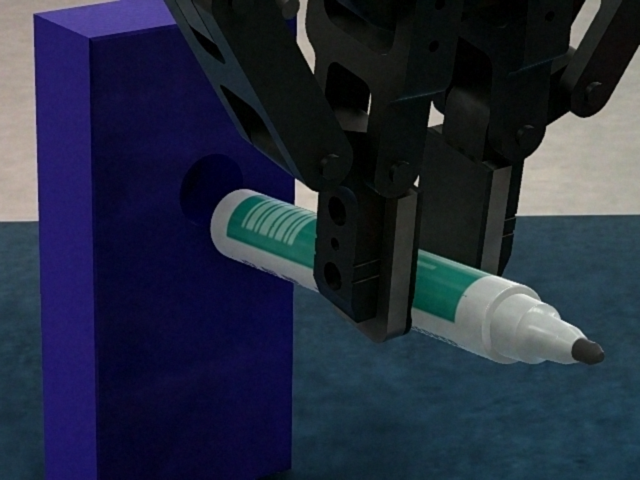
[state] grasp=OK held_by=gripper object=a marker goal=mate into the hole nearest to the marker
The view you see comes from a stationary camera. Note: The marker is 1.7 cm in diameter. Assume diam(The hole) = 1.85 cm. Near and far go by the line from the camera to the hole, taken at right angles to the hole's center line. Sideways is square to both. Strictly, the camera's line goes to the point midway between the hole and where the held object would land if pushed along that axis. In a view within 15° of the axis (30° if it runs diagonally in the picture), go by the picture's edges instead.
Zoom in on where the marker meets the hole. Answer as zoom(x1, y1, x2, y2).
zoom(140, 110, 340, 310)
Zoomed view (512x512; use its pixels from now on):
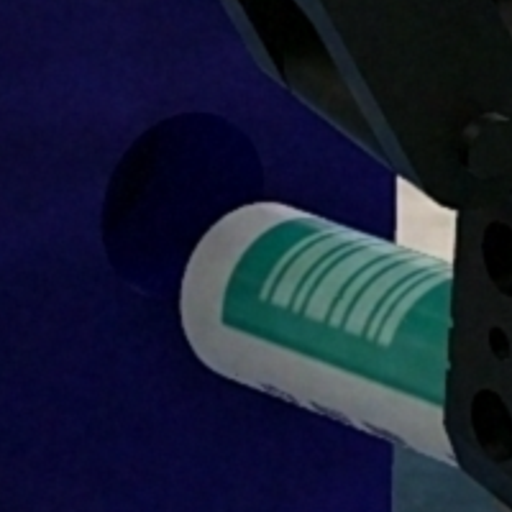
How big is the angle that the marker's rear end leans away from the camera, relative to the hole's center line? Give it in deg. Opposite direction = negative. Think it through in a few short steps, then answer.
Leading end at (254, 290)
20 mm back along its center line: (373, 334)
If it were straight, that would be at (376, 351)
The difference has a component of 9.7 px closer to the camera
At about 8.44 px/mm, that's 9.7 / 8.44 = 1.1 mm
Its rear end leans asin(1.1 / 20) = 3° that way, so its leading end points farther from the camera
So: -3
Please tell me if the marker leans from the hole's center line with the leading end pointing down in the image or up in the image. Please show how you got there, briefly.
Leading end at (254, 290)
20 mm back along its center line: (373, 334)
If it were straight, that would be at (376, 351)
The difference has a component of 14.4 px up in the image
At about 10.96 px/mm, that's 14.4 / 10.96 = 1.3 mm
Its rear end leans asin(1.3 / 20) = 4° that way, so its leading end points down in the image
So: down
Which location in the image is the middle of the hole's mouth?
(183, 206)
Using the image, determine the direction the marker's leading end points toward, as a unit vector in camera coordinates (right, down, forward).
[-0.57, -0.21, 0.80]
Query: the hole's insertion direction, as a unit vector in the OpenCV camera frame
[-0.58, -0.29, 0.76]
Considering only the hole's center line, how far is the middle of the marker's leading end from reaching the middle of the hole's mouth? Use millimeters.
12.1 mm
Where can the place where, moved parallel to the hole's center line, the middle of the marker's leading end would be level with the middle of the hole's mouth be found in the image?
(184, 255)
